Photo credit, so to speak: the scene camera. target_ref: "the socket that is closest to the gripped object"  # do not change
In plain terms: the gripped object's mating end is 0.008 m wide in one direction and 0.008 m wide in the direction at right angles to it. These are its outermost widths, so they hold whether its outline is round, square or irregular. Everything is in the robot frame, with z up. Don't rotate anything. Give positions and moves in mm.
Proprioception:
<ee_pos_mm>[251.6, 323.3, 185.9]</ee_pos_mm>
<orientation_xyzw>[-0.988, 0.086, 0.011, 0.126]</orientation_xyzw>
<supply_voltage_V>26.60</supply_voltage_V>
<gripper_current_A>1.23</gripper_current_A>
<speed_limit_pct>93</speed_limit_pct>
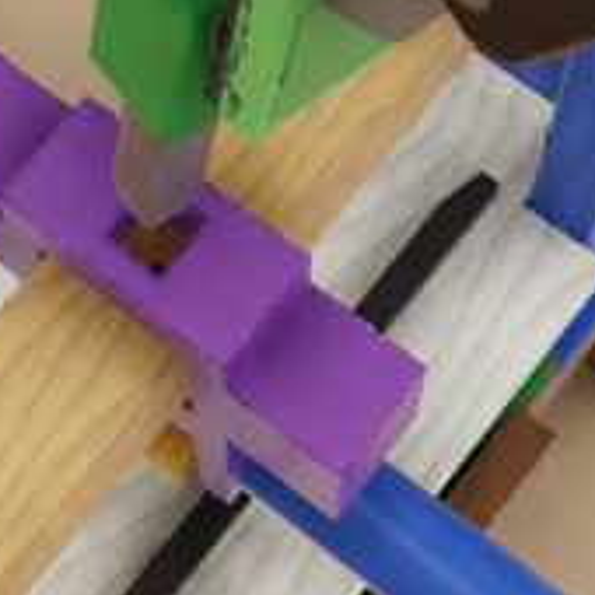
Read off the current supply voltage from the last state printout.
26.60 V
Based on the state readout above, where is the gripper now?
[251.6, 323.3, 185.9]
